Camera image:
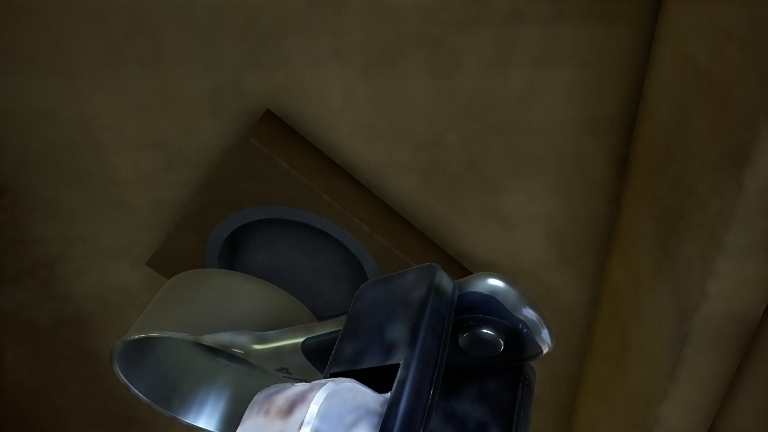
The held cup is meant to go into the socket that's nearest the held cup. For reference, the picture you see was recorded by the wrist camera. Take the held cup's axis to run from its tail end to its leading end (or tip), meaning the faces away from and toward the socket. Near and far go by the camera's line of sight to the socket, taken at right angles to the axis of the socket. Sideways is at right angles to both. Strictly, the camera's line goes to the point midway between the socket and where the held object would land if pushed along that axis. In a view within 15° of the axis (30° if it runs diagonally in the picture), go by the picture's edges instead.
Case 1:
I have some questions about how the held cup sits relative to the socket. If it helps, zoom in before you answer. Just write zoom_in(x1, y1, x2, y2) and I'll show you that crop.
zoom_in(60, 52, 440, 432)
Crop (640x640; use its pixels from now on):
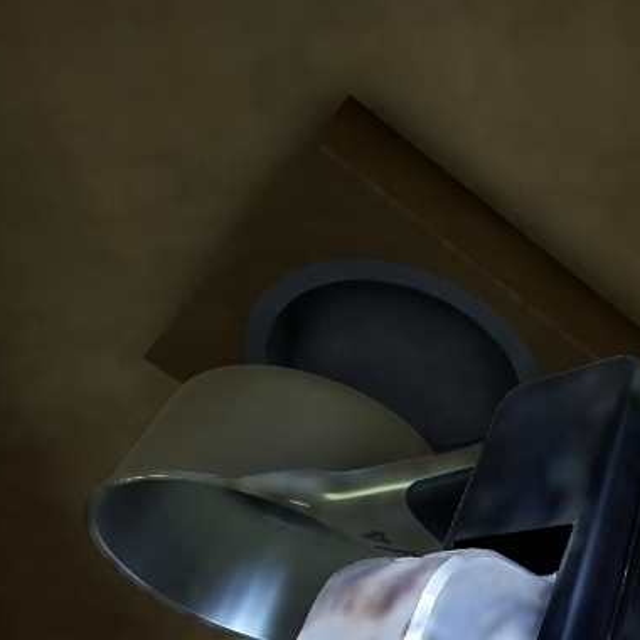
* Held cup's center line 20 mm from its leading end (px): (268, 549)
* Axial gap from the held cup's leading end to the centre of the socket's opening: 27.1 mm
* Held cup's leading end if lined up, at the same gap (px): (349, 483)

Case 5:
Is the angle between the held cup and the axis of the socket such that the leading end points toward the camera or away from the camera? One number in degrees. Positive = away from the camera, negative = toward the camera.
-7.5
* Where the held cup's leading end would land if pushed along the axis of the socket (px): (360, 358)
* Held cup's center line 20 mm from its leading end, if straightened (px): (268, 540)
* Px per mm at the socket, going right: 4.7
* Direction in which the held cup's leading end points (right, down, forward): [0.20, -0.69, 0.70]

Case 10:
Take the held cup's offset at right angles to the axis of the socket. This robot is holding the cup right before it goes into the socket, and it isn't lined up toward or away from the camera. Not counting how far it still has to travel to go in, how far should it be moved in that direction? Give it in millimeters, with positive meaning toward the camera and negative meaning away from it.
-3.7 mm

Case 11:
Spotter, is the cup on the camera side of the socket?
Yes
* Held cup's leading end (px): (312, 453)
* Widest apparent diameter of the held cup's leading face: 289 px
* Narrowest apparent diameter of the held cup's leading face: 145 px

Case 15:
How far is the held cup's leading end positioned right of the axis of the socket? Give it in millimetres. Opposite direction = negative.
-8.6

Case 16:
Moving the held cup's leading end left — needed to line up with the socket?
No
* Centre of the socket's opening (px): (392, 386)
